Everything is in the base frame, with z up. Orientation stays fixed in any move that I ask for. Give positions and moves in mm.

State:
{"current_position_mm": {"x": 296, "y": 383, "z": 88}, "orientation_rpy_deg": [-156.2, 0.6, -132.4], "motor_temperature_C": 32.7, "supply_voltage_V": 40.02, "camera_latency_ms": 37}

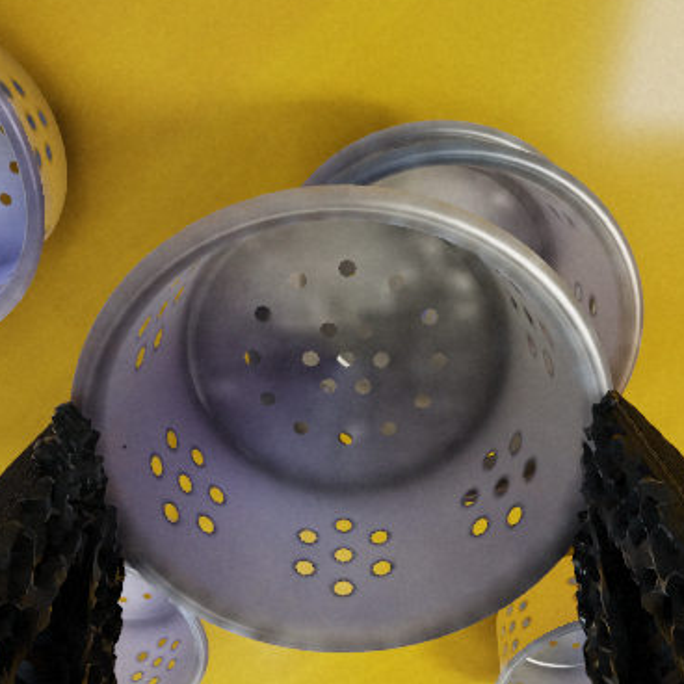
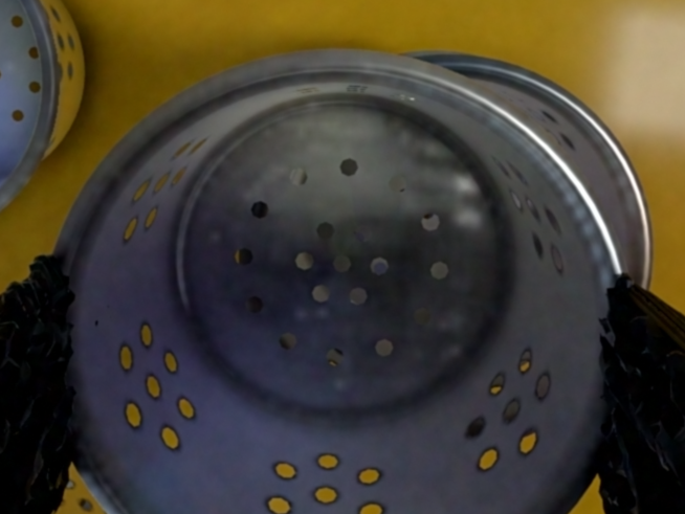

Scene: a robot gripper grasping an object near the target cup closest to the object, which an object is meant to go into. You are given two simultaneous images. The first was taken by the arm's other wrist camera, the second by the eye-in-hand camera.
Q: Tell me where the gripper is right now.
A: {"x": 296, "y": 383, "z": 88}
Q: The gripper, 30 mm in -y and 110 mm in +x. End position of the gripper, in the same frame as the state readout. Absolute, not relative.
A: {"x": 406, "y": 353, "z": 88}
